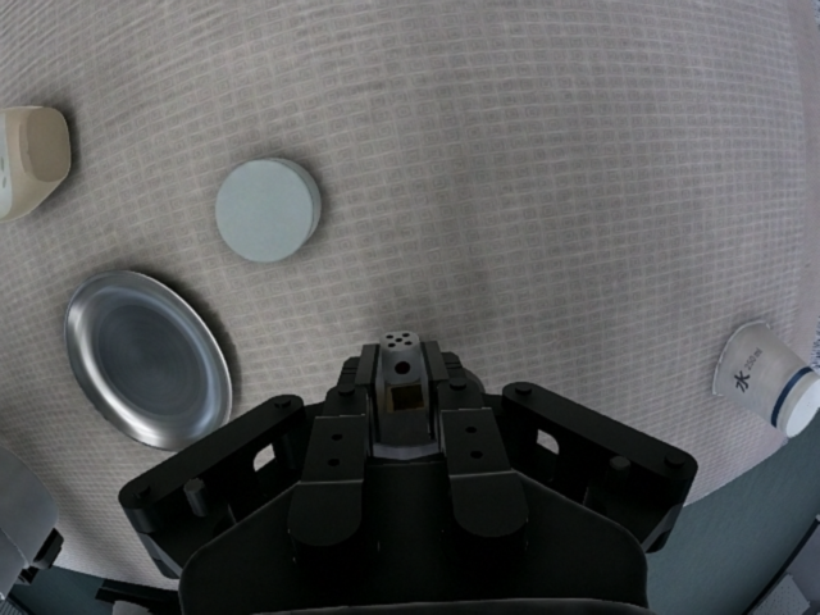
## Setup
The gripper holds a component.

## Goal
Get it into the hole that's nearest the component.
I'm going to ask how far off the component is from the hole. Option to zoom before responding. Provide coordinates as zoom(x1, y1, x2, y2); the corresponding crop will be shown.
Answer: zoom(340, 320, 480, 460)
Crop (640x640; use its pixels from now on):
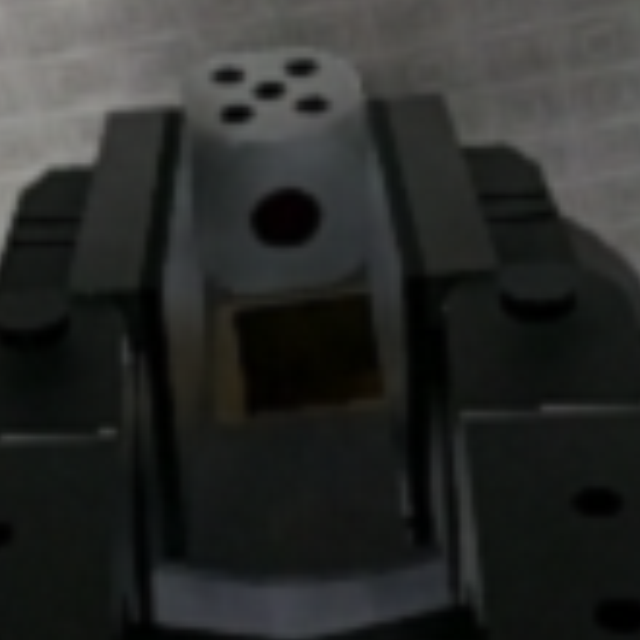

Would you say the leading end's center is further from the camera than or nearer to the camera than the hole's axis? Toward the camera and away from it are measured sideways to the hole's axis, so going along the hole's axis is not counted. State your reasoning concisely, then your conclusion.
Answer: Leading end at [279, 244], hole at [325, 349]
Gap along the axis ≈ 14.7 mm
Pushed straight in, it lands at [301, 373]
Its miss has a component of 19.5 px nearer to the camera
Scale that way ≈ 5.94 px/mm
Offset = 19.5 / 5.94 = 3.3 mm
Answer: Nearer

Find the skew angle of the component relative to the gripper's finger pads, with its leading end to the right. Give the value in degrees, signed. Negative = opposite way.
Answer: 0

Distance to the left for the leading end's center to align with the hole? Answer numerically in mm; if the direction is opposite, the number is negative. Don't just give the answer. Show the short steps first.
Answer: Leading end at [279, 244], hole at [325, 349]
Gap along the axis ≈ 14.7 mm
Pushed straight in, it lands at [301, 373]
Its miss has a component of 27.4 px to the left
Scale that way ≈ 10.3 px/mm
Offset = 27.4 / 10.3 = 2.7 mm
Answer: -2.7

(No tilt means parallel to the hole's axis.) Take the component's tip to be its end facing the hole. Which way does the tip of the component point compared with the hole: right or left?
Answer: Left

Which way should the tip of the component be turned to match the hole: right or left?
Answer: Right

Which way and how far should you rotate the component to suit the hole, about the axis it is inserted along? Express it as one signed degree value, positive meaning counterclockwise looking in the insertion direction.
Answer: -6°

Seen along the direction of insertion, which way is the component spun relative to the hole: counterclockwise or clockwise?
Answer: It's spun counterclockwise.

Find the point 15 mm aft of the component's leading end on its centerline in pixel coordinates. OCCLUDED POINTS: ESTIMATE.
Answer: [270, 104]

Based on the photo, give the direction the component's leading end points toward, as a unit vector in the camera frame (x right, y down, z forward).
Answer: [0.04, 0.90, 0.43]

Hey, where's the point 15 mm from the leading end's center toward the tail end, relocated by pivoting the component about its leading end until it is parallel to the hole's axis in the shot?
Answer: [256, 100]
